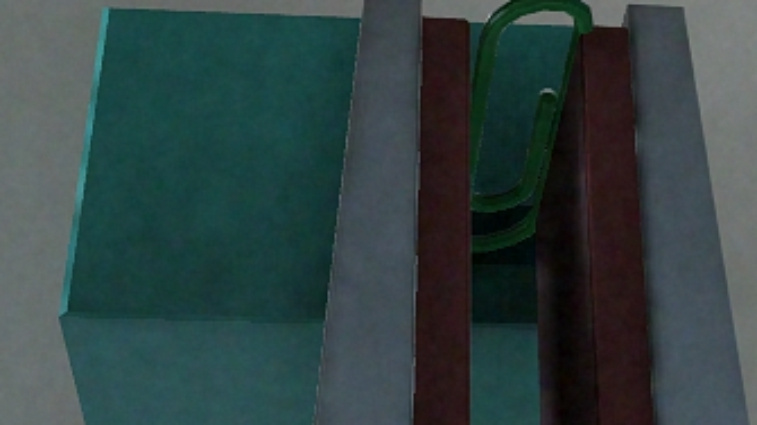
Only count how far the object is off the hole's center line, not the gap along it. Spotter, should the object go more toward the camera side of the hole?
No
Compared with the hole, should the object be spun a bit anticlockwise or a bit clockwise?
clockwise
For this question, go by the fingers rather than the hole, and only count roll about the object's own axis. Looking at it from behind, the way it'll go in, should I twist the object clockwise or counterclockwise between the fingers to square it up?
clockwise
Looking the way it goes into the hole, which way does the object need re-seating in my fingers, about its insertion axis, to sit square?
Clockwise
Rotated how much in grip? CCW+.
+11°
